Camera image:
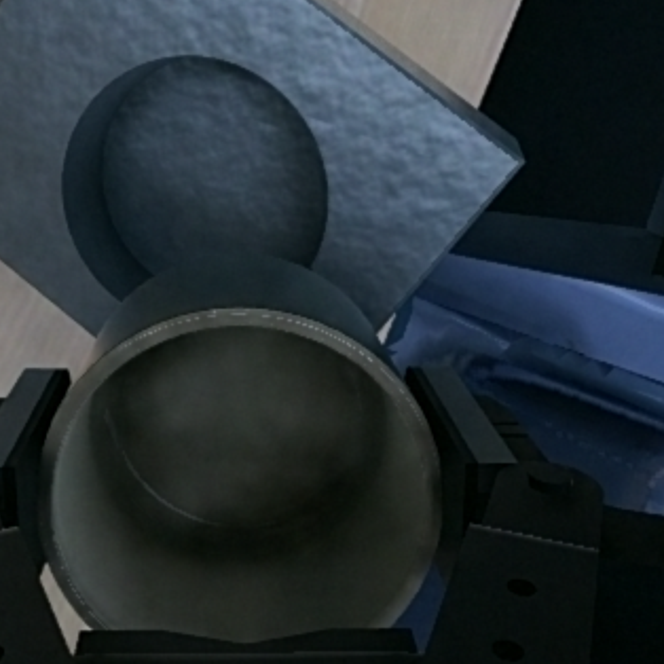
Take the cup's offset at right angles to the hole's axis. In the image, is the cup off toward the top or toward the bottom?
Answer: Bottom
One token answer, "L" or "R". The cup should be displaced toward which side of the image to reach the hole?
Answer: L
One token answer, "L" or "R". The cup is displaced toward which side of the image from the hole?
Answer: R
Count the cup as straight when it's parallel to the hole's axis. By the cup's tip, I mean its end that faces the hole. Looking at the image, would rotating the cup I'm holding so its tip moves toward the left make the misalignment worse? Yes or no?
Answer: Yes
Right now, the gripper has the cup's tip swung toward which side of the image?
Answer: Left
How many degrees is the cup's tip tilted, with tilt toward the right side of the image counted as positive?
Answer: -14°
